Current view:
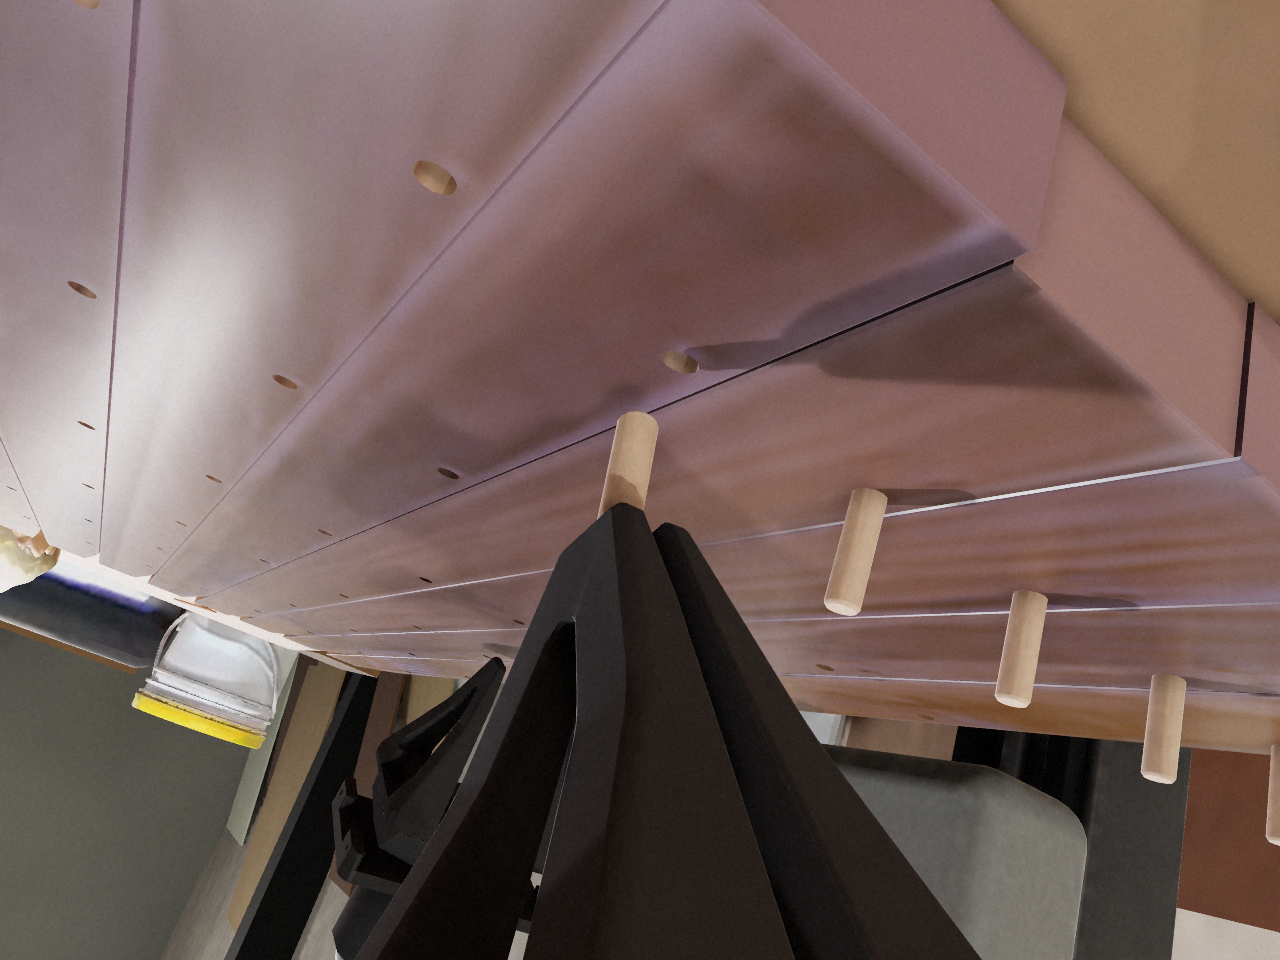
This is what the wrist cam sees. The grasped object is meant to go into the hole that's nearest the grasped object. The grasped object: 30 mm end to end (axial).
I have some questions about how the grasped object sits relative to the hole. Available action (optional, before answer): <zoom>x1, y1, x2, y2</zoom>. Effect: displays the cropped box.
<zoom>550, 290, 780, 520</zoom>
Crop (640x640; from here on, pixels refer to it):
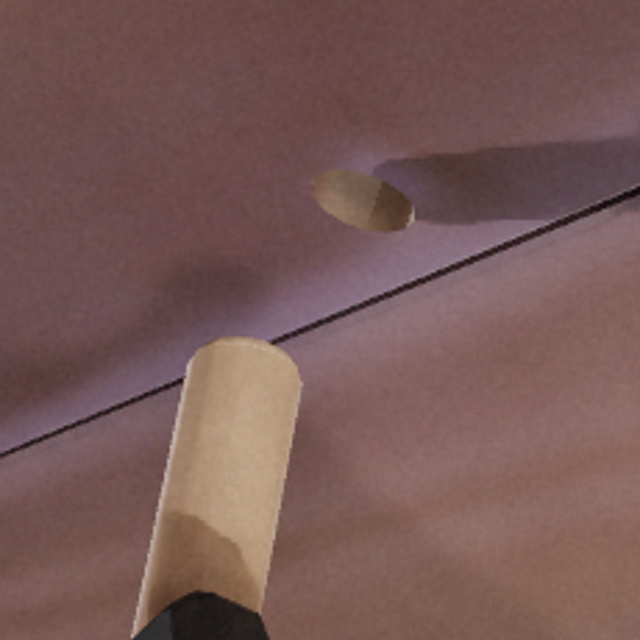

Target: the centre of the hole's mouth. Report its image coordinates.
[362, 201]

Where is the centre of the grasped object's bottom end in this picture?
[247, 361]

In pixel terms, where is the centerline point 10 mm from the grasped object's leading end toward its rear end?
[212, 542]

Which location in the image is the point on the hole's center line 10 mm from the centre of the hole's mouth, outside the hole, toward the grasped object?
[299, 374]

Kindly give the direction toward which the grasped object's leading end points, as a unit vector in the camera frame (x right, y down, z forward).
[0.17, -0.89, 0.43]

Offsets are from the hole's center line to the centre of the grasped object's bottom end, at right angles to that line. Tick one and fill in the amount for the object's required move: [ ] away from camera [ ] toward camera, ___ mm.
Toward camera, 2.5 mm

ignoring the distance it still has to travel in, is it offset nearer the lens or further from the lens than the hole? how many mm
further from the lens, 2.5 mm

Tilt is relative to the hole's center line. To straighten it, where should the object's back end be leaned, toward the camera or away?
It should be leaned away from the camera.

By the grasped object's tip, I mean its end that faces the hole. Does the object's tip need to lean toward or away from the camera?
It needs to lean toward the camera.
